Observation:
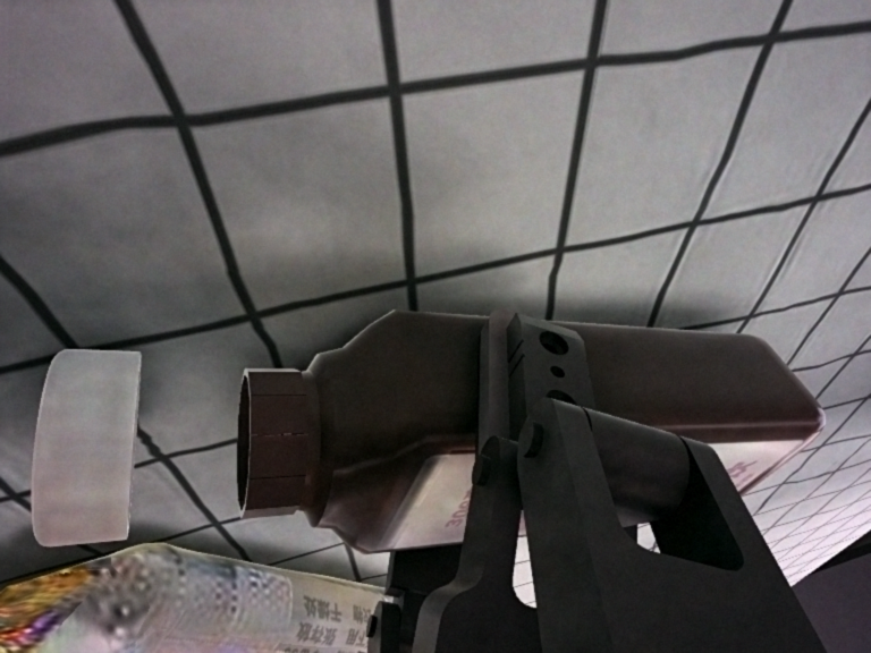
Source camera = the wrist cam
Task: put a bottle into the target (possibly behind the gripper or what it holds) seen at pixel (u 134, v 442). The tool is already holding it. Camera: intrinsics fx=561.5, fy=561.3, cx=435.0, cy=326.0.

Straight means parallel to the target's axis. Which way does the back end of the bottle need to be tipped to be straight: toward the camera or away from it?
The back end needs to be tipped away from the camera.
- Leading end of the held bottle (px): (242, 441)
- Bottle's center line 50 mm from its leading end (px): (452, 435)
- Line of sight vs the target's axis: 89 deg
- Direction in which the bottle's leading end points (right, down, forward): [-0.92, -0.05, -0.40]
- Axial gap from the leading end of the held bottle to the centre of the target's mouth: 20.6 mm
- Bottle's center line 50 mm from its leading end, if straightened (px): (446, 435)
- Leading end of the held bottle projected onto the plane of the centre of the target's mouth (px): (134, 444)
